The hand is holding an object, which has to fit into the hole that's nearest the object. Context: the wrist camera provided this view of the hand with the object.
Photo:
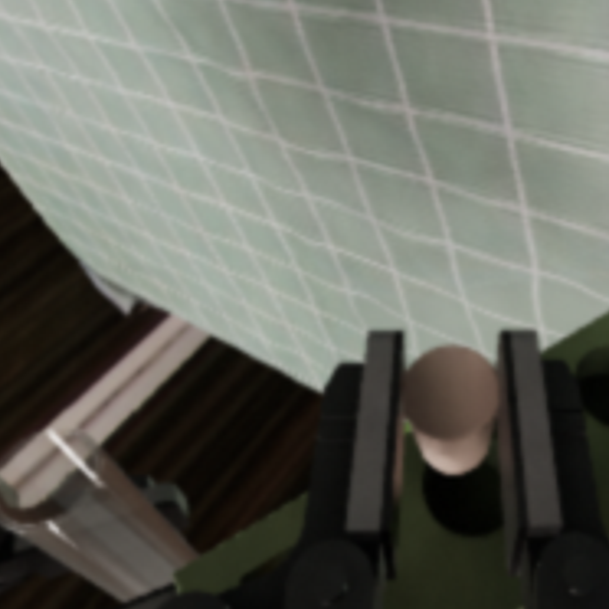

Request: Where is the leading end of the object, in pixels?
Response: (455, 438)

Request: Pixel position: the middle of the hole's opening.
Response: (472, 482)

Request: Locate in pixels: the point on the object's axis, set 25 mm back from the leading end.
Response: (450, 393)

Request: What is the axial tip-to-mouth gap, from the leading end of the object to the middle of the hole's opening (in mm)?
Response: 6 mm

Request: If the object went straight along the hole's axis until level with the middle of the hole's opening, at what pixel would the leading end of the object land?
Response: (454, 448)

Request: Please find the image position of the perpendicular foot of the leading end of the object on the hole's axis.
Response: (474, 473)

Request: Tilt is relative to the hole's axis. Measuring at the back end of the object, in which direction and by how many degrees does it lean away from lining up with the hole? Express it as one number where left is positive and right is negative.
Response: +4°

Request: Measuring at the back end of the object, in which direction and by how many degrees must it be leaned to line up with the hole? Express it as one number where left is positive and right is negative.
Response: -4°

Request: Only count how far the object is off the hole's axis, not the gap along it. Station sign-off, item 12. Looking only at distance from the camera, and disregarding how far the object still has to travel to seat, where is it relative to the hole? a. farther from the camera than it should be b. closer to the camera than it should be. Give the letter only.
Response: a

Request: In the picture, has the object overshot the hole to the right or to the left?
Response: It has overshot to the left.
